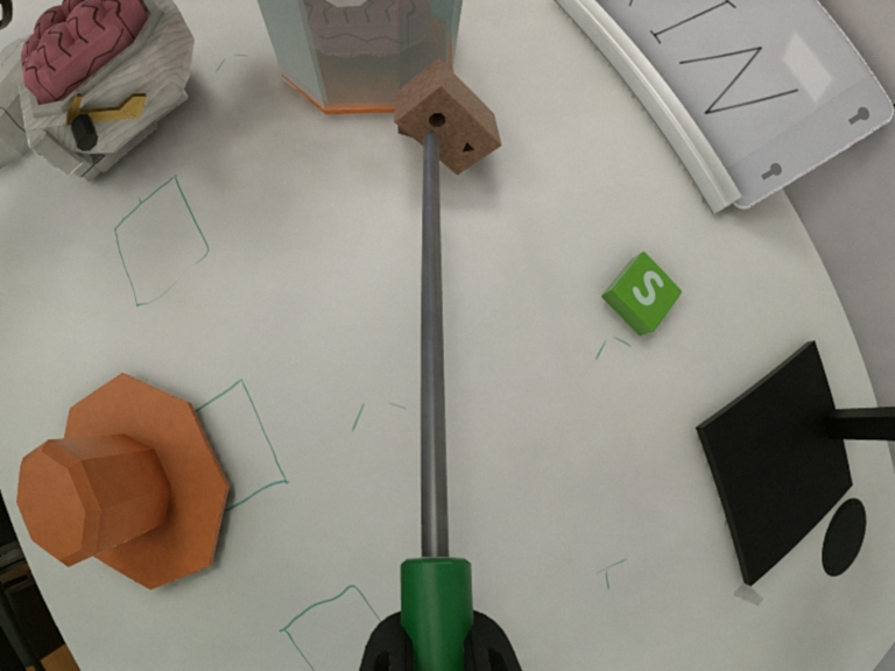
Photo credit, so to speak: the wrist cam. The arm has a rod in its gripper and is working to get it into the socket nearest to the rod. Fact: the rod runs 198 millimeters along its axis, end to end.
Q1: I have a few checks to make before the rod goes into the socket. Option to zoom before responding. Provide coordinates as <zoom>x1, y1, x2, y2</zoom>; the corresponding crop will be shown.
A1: <zoom>370, 90, 490, 210</zoom>
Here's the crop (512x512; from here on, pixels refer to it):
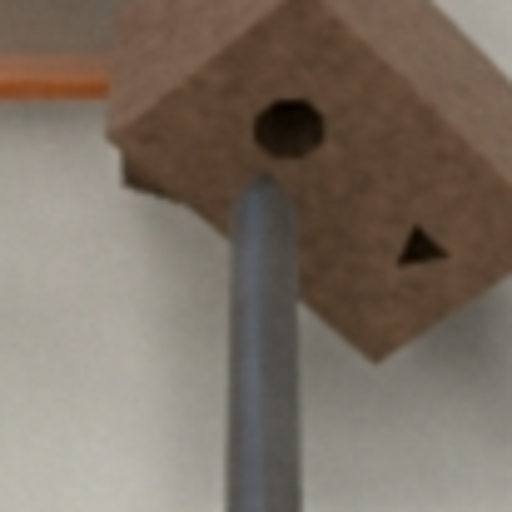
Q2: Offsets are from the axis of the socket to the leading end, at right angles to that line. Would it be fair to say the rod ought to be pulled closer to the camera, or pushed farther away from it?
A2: pulled
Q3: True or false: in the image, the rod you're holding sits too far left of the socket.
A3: True
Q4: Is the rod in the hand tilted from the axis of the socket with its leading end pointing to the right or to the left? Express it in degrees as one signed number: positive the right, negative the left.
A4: 1
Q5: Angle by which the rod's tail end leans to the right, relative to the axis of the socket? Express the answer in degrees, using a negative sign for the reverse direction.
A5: -1
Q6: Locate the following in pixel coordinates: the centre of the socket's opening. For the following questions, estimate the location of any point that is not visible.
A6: (289, 129)
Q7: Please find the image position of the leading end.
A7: (263, 178)
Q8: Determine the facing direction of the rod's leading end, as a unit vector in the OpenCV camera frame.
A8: [-0.03, -0.85, 0.52]
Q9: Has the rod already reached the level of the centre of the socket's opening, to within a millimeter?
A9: no
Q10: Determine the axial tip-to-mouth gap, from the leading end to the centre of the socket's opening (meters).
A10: 0.0064 m
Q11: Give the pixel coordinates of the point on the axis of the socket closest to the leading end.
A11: (291, 164)
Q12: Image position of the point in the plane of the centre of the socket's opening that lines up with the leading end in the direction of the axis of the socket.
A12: (262, 144)
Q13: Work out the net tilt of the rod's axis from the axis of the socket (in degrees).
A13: 1 deg
